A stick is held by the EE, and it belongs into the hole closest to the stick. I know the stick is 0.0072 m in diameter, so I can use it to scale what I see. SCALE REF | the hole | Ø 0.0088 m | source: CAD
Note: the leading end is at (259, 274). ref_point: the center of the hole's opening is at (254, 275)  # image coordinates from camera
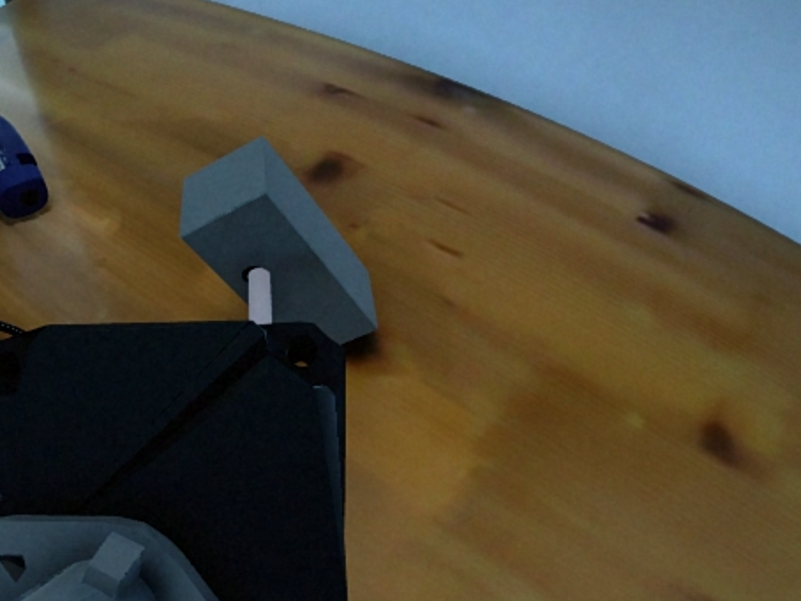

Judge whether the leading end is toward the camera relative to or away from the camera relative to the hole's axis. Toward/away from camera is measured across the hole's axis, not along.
toward
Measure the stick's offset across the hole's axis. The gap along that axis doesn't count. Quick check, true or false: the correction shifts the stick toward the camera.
False
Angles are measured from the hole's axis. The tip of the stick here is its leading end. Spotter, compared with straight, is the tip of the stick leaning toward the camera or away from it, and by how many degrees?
Toward the camera, 7°
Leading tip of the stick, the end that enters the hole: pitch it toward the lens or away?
Away
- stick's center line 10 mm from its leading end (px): (259, 298)
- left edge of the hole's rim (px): (241, 275)
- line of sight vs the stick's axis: 52 deg
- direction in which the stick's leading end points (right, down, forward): [-0.01, -0.82, 0.57]
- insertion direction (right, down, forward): [-0.01, -0.75, 0.66]
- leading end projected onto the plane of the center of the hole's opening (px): (258, 262)
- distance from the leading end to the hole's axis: 6 mm
